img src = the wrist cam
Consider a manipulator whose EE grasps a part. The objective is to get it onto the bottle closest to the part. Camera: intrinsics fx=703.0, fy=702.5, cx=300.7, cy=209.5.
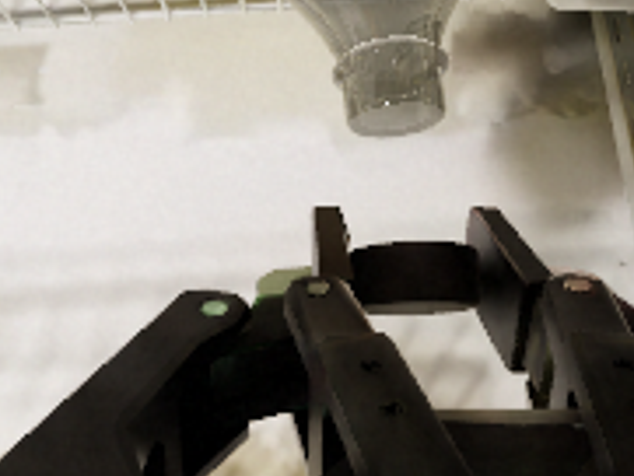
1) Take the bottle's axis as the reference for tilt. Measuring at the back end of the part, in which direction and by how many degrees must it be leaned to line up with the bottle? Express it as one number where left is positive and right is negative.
-3.3°
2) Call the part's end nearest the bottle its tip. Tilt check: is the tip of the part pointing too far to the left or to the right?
right
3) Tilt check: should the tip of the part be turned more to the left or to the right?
left
